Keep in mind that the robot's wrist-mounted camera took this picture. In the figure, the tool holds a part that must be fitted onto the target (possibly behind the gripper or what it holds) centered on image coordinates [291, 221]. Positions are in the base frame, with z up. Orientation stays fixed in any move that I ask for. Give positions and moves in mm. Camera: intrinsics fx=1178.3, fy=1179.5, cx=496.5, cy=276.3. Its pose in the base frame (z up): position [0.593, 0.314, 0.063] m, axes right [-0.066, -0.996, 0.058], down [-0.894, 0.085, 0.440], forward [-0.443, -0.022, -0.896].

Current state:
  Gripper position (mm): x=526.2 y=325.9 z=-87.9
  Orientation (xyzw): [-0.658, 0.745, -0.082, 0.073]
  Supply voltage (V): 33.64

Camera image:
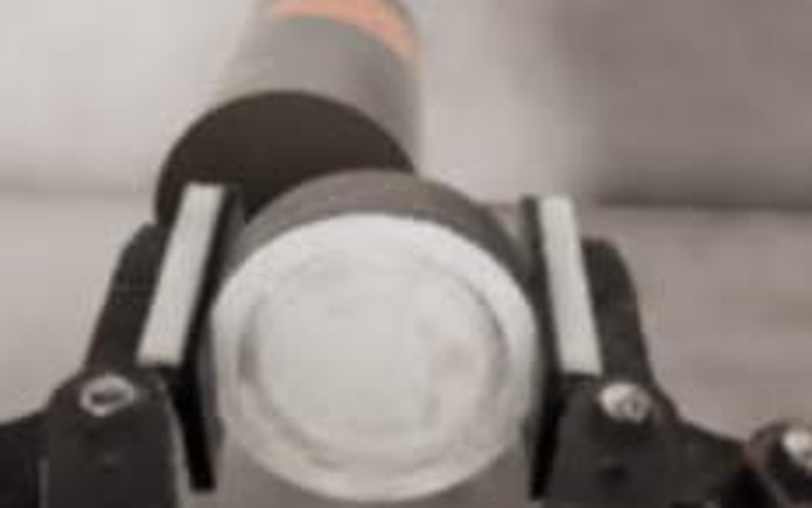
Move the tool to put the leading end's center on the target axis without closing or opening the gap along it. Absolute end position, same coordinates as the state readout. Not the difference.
x=528.4 y=339.4 z=-87.9
